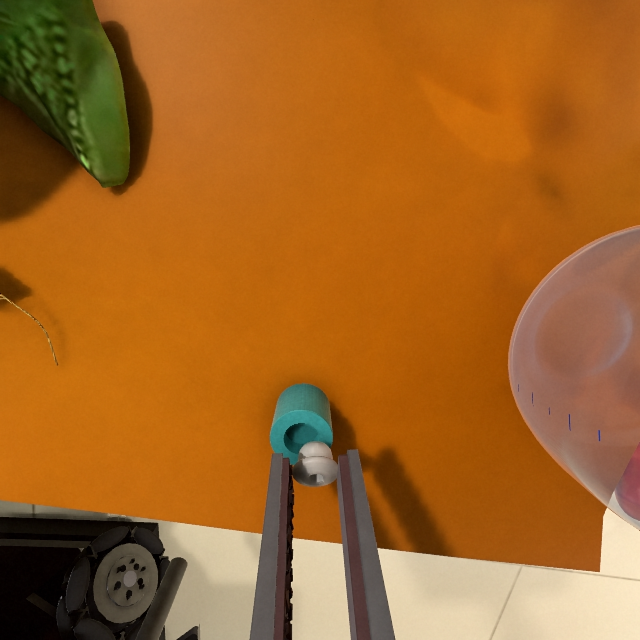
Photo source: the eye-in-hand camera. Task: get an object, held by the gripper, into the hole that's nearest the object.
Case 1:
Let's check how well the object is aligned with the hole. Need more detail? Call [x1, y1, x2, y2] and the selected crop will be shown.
[250, 390, 370, 510]
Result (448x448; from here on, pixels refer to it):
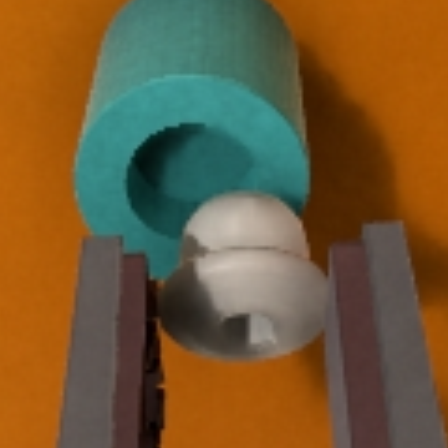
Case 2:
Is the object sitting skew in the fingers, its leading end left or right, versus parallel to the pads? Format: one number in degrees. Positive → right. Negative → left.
0
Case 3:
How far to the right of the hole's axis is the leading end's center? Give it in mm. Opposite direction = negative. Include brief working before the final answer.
Leading end at (242, 219), hole at (191, 183)
Gap along the axis ≈ 2.4 mm
Pushed straight in, it lands at (242, 205)
Its miss has a component of 51.2 px right
Scale that way ≈ 9.46 px/mm
Offset = 51.2 / 9.46 = 5.4 mm
Answer: 5.4
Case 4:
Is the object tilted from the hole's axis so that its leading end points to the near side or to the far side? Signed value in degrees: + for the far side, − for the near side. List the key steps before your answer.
If it were straight, the object would be seen about 36° from end-on
It's seen about 57° from end-on
Its tail end leans 57 - 36 = 21° to the far side, so its leading end points to the near side
Answer: -21
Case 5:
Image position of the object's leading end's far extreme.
(240, 252)
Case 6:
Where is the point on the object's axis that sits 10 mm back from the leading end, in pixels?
(245, 313)
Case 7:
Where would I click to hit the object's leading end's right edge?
(300, 218)
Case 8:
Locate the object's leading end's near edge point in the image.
(244, 184)
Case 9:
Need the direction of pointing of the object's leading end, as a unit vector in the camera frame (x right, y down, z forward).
[-0.04, -0.57, 0.82]
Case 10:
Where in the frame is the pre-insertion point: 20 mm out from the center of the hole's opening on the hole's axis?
(183, 321)
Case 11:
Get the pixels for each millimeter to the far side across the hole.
8.4
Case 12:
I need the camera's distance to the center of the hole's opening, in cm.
13.0 cm
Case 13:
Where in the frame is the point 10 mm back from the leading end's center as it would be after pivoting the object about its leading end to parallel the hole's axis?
(243, 286)
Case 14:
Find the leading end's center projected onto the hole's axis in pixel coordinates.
(191, 197)
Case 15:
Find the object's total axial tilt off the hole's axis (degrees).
21
